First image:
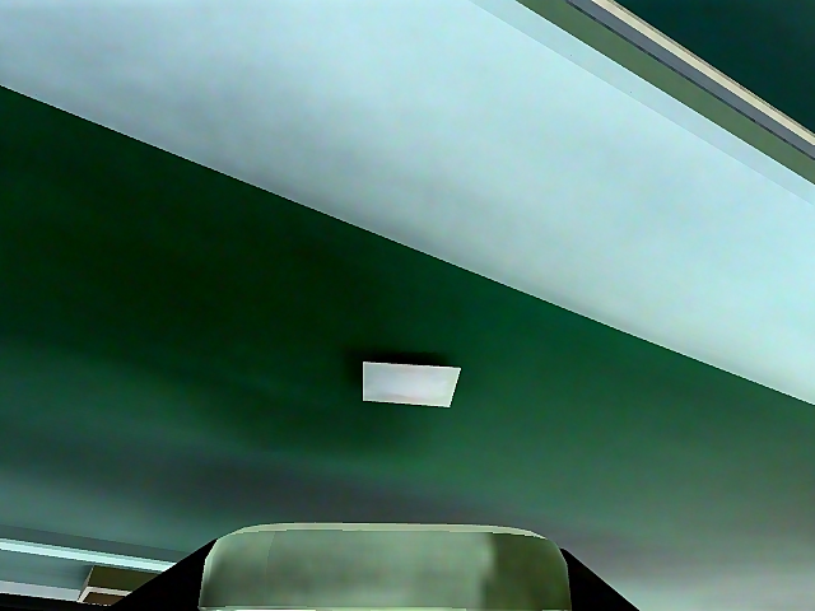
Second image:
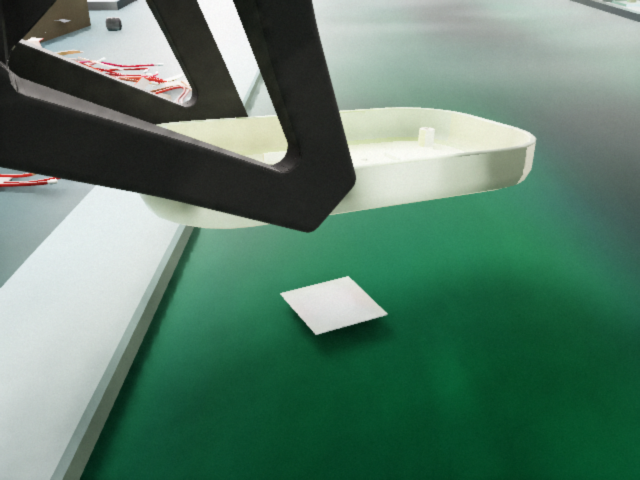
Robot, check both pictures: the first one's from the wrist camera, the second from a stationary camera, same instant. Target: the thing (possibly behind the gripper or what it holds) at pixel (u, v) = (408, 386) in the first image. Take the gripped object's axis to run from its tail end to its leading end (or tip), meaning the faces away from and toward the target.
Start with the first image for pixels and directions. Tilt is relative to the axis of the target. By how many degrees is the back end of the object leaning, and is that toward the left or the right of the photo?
4°, toward the right.

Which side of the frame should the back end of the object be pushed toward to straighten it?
Left

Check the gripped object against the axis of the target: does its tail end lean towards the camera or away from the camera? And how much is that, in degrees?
Away, 4°

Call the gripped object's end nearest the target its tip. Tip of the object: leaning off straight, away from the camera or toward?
Toward

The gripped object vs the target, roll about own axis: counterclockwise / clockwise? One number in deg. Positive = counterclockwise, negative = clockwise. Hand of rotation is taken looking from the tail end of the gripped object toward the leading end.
0
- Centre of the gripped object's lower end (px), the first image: (387, 555)
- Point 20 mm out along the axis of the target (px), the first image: (401, 467)
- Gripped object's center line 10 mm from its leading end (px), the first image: (386, 609)
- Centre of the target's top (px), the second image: (332, 303)
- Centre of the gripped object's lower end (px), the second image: (334, 177)
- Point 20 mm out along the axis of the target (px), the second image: (332, 240)
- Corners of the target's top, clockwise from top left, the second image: (280, 293), (348, 275), (388, 313), (314, 335)
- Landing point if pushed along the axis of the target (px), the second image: (334, 305)
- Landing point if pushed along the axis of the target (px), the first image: (402, 385)

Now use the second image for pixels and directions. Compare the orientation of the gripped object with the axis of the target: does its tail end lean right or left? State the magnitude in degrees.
Right, 2°

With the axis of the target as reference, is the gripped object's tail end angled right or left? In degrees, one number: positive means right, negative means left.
+2
